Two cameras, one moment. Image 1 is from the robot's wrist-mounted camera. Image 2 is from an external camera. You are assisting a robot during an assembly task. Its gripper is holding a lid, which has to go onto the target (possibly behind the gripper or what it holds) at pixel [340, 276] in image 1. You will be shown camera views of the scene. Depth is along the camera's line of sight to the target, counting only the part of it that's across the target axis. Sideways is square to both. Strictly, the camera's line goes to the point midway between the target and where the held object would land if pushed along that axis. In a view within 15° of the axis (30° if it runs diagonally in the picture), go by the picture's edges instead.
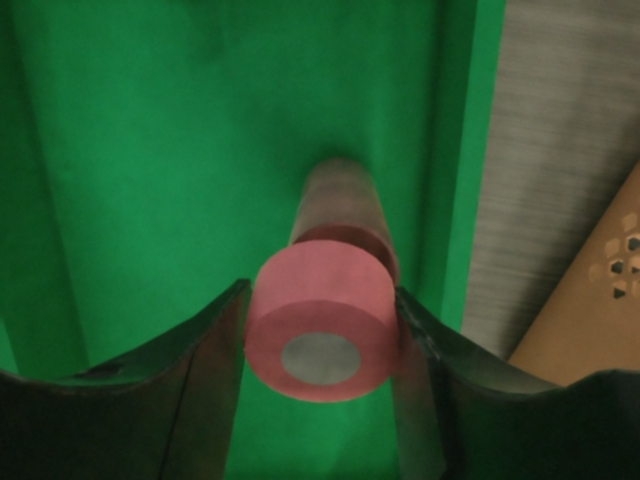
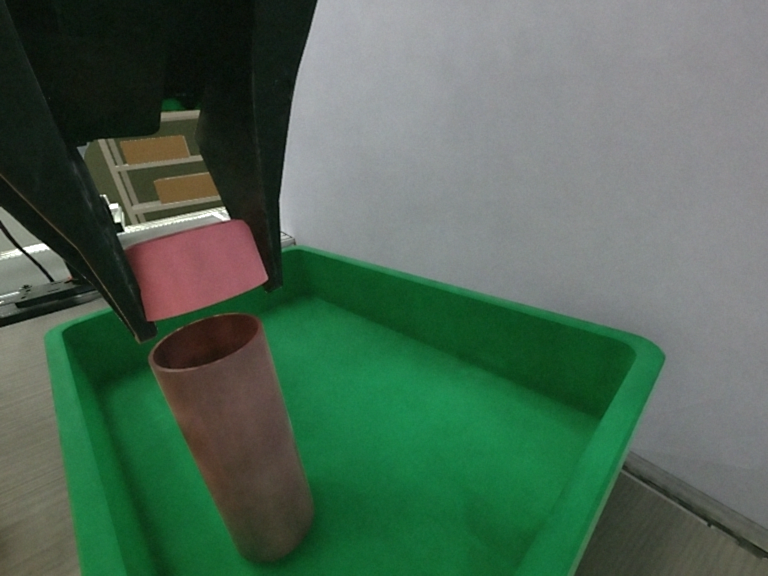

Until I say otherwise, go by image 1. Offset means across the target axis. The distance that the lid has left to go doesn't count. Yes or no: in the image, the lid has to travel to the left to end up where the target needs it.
No

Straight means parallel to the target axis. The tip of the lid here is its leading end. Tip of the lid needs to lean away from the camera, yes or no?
Yes

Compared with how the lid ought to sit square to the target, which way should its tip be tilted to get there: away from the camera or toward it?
Away from the camera

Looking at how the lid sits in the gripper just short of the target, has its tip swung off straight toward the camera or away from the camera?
Its tip has swung 14.2° toward the camera.

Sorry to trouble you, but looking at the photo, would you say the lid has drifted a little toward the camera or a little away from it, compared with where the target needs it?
toward
